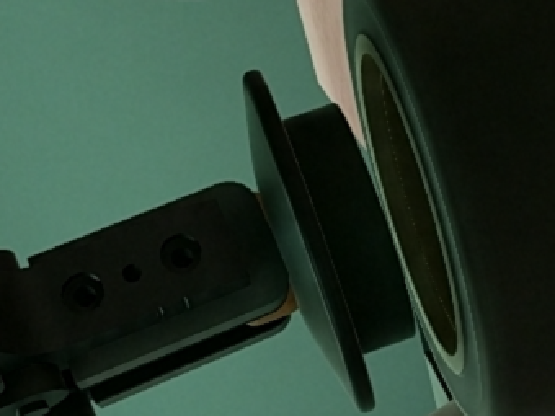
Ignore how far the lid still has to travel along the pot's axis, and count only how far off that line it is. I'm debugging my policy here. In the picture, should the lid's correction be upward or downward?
Upward
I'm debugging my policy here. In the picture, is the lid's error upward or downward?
Downward
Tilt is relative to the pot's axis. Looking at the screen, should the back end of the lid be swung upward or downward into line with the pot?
upward
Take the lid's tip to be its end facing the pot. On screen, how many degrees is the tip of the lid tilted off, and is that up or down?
2.9°, up
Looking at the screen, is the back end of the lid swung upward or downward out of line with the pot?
downward
